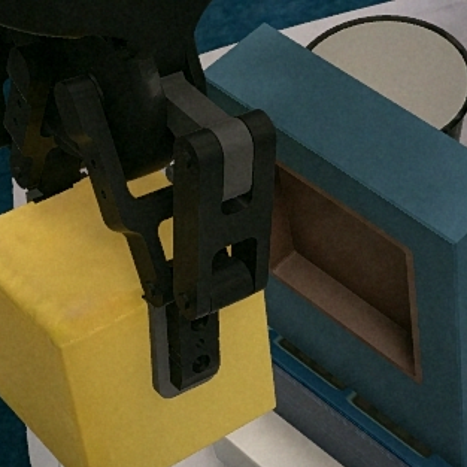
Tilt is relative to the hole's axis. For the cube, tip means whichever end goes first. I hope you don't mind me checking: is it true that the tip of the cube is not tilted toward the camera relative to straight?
Yes

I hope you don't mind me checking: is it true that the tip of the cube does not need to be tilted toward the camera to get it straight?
No

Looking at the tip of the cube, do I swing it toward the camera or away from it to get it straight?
Toward

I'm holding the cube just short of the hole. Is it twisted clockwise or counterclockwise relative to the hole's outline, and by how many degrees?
Counterclockwise, 9 degrees.

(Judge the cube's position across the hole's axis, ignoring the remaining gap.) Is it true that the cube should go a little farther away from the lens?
Yes

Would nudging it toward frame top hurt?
Yes

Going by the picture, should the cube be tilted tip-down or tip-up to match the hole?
tip-up
